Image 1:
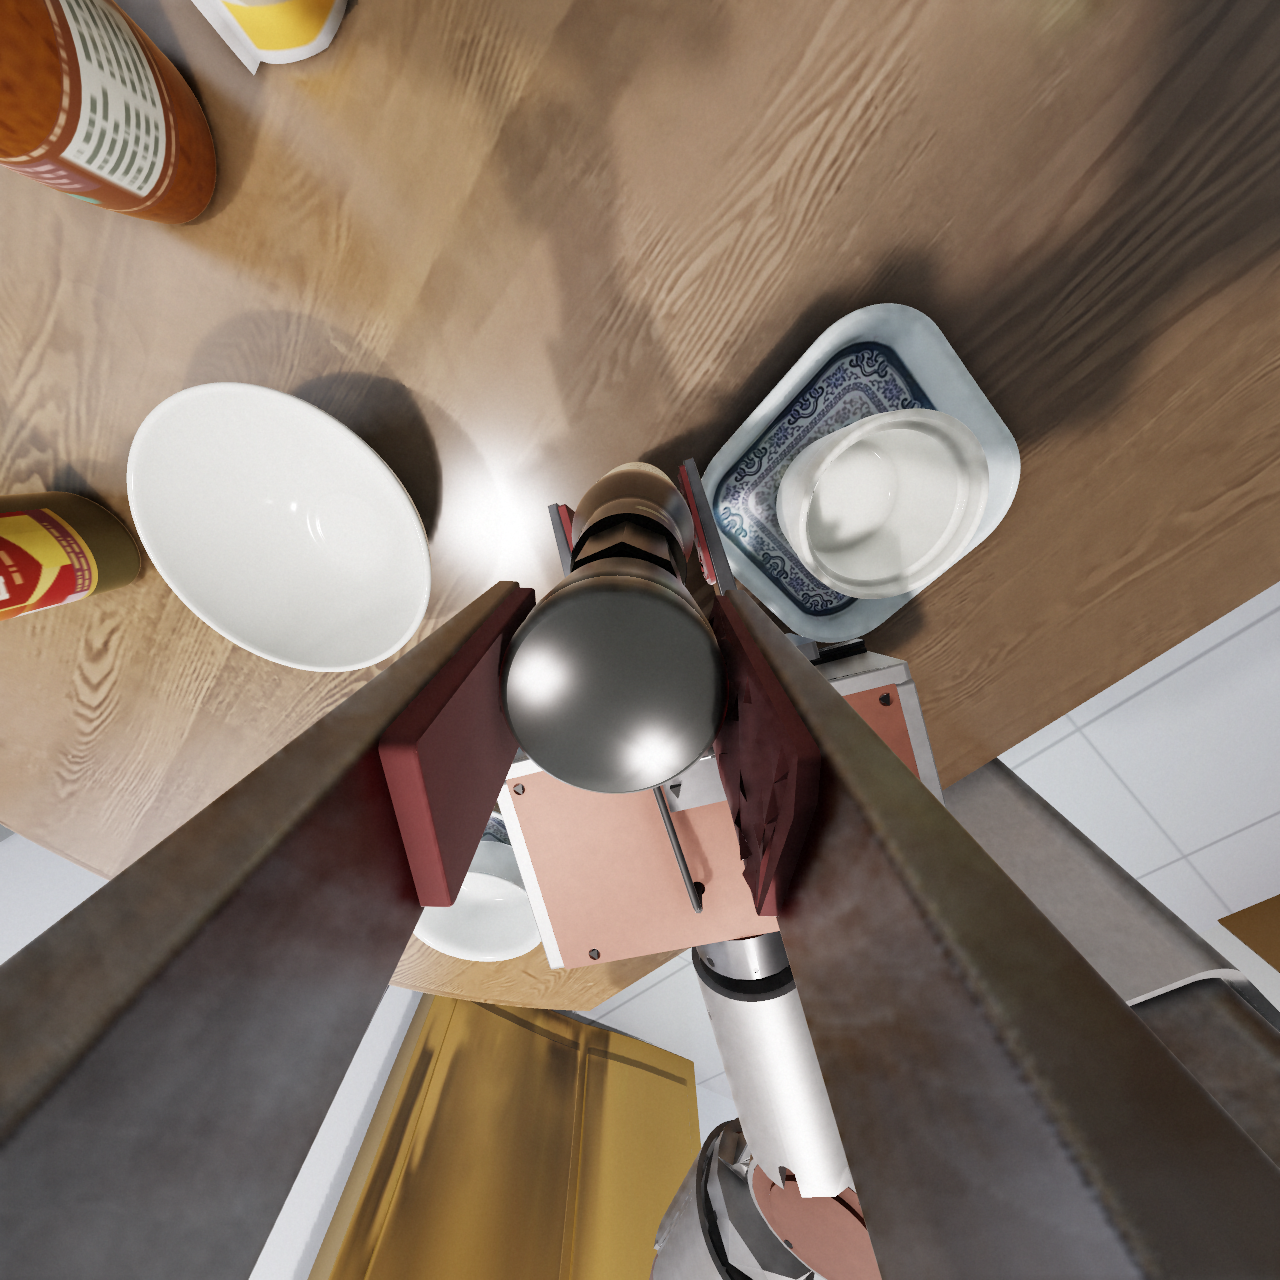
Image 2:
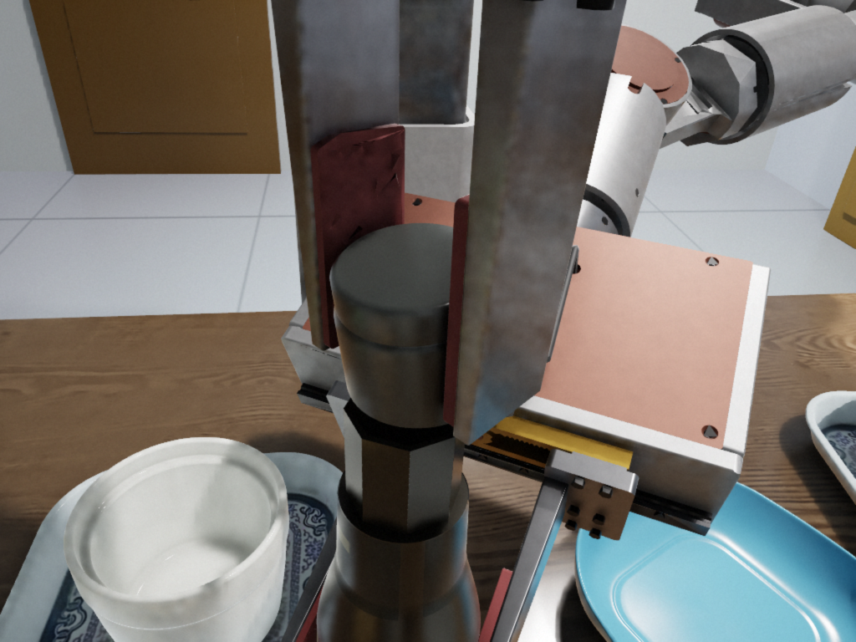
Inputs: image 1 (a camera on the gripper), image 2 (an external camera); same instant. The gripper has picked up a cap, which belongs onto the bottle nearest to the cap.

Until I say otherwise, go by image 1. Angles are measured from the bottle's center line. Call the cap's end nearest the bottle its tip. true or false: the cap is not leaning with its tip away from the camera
false
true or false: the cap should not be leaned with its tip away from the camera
true
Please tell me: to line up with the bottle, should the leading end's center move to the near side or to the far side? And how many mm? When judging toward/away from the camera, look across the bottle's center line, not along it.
4.3 mm to the near side
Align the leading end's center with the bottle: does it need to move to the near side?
yes
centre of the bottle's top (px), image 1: (623,606)
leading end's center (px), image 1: (621,640)
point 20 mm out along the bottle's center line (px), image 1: (618,650)
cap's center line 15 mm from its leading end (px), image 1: (617,668)
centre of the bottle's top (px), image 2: (406,407)
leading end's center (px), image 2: (422,371)
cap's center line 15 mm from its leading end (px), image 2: (416,313)
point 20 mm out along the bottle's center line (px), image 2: (408,326)
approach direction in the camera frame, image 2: [-0.04, 0.84, 0.54]
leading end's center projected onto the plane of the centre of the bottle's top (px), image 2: (420,398)
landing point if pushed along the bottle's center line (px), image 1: (623,625)
